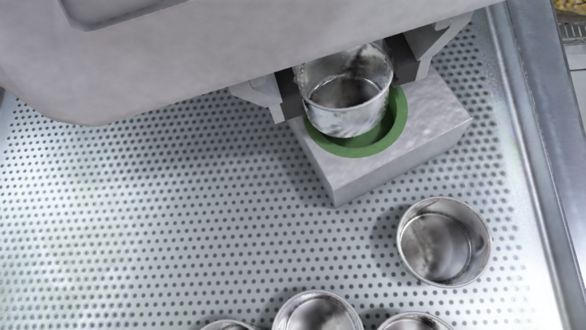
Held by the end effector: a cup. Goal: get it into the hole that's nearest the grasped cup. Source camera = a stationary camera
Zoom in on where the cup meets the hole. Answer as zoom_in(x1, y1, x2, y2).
zoom_in(260, 20, 420, 180)
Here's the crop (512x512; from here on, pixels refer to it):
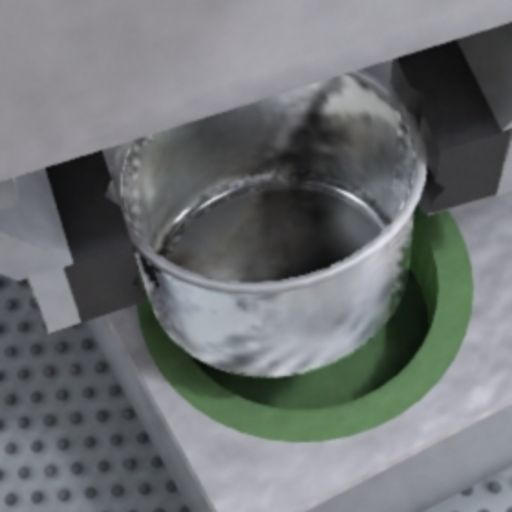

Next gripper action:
Tilt the cup's top 3° to the right and 11° toward the viewer, pivoting on its leading end. Move the cup 3.8 mm to the right and 1.1 mm away from the viewer. Then slide it straight in.
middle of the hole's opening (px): [301, 285]
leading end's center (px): [276, 275]
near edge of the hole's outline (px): [302, 410]
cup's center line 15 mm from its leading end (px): [269, 208]
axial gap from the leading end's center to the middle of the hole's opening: 5.8 mm
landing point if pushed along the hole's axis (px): [277, 292]
